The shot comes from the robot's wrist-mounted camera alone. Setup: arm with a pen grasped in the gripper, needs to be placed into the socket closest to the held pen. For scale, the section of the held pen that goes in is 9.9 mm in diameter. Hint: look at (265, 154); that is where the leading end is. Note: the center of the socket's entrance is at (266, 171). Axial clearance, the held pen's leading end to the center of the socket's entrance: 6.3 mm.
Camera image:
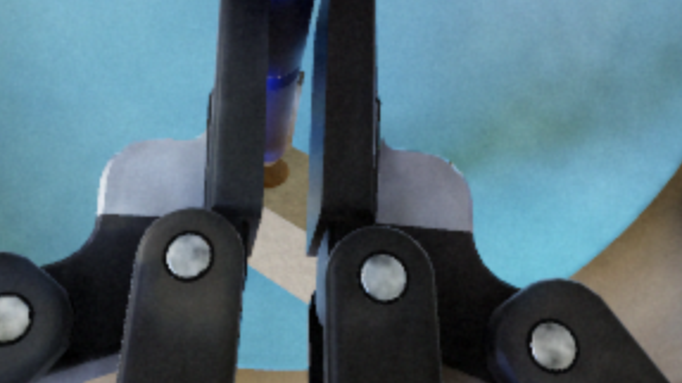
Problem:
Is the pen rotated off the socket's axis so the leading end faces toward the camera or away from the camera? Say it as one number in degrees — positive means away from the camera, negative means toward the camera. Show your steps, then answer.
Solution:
If it were straight, the pen would be seen about 44° from end-on
It's seen about 18° from end-on
Its rear end leans 44 - 18 = 26° toward the camera, so its leading end points away from the camera
=> 26
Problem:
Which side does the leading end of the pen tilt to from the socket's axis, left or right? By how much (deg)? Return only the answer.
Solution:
2° left
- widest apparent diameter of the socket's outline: 46 px
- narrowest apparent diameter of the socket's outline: 33 px
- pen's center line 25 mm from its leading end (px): (269, 119)
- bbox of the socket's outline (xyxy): [243, 155, 289, 188]
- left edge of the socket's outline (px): (243, 171)
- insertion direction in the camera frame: [-0.02, 0.68, 0.74]
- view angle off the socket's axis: 43°
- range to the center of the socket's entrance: 17.8 cm
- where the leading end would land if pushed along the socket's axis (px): (265, 171)
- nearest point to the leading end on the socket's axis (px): (266, 154)
